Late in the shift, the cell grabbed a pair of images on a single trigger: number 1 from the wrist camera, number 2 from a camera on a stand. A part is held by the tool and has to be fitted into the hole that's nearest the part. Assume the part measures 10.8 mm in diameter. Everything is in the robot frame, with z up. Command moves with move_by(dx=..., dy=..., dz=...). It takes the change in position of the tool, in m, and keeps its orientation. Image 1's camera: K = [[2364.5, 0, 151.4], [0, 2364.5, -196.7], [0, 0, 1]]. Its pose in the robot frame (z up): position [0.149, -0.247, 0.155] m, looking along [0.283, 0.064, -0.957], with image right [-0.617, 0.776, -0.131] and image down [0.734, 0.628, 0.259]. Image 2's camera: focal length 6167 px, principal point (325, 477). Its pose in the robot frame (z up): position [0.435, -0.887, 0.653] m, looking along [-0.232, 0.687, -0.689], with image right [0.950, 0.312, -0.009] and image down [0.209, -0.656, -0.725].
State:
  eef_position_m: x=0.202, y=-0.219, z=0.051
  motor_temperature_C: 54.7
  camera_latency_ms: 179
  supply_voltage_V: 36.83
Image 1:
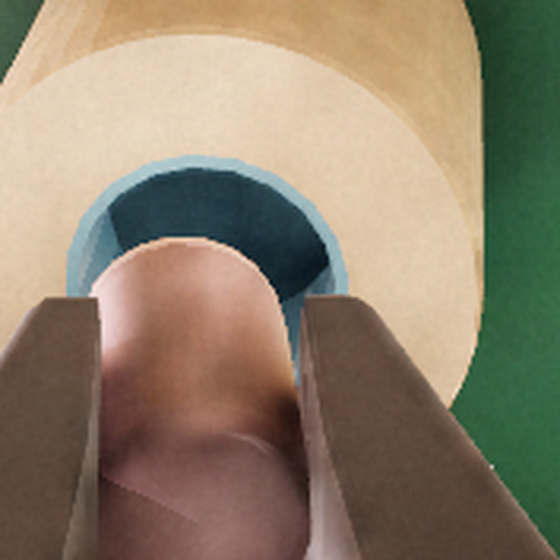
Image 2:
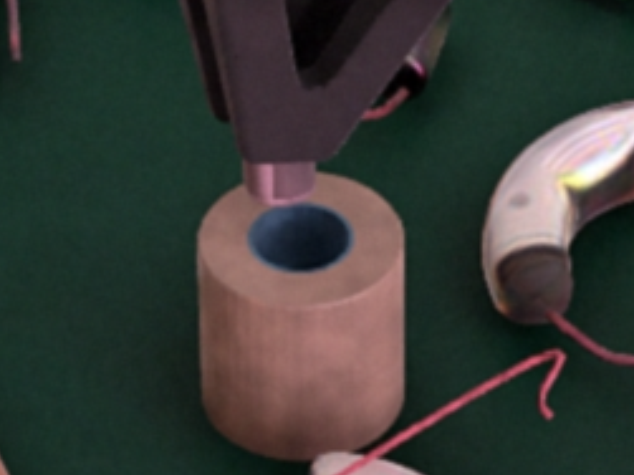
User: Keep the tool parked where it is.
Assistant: move_by(dx=0.000, dy=0.000, dz=0.000)
